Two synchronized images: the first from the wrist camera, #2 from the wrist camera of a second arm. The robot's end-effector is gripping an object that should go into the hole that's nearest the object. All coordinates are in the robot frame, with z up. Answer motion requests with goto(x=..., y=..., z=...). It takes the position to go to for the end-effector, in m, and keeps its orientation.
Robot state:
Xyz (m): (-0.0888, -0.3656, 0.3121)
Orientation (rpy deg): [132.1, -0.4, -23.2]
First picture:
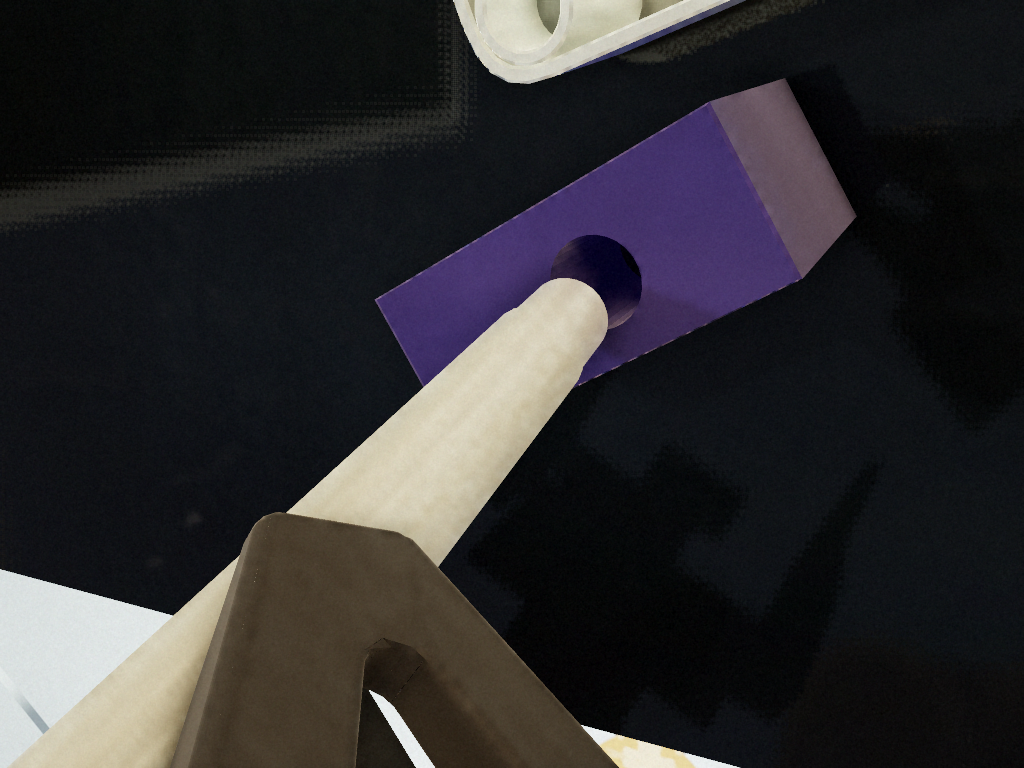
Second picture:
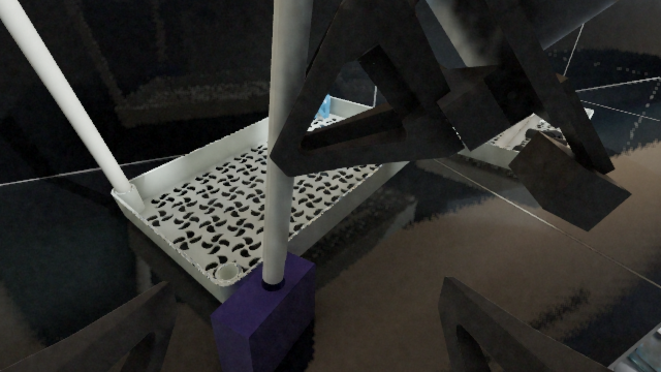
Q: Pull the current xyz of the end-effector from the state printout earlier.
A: (-0.0888, -0.3656, 0.3121)
